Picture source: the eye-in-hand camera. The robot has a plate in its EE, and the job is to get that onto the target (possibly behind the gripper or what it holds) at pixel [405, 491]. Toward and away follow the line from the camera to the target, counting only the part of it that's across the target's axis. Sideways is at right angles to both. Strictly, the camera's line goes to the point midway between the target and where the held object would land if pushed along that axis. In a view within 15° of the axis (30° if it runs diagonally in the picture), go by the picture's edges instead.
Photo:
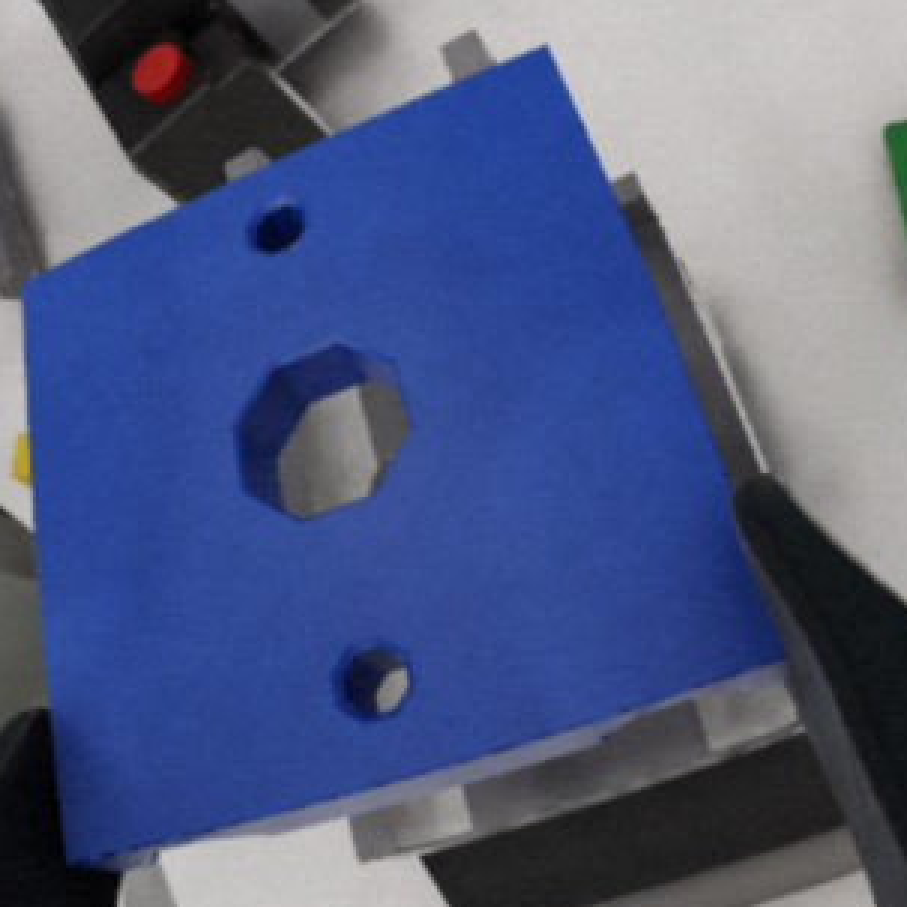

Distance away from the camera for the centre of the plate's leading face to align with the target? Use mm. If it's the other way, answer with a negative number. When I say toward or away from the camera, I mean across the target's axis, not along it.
-0.4
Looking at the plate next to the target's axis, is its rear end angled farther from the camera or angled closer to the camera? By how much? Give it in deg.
closer, 1 degree
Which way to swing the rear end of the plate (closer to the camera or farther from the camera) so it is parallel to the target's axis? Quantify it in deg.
farther, 1 degree
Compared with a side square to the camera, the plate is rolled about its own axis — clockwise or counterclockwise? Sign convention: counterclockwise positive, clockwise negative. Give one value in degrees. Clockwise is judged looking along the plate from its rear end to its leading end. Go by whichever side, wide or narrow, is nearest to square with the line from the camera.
-30
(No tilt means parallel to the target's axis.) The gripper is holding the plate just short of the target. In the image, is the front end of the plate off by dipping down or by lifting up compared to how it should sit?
down
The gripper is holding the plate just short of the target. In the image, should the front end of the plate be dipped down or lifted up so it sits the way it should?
up
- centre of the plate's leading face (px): (357, 463)
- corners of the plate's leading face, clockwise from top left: (64, 318), (567, 96), (794, 678), (121, 872)
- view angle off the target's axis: 29 degrees
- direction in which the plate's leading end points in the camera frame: [0.39, 0.38, 0.84]
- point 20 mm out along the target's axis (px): (339, 453)
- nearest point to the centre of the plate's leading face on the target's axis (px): (359, 465)
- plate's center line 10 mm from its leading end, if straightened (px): (320, 442)
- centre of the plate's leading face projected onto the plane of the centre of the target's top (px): (403, 490)
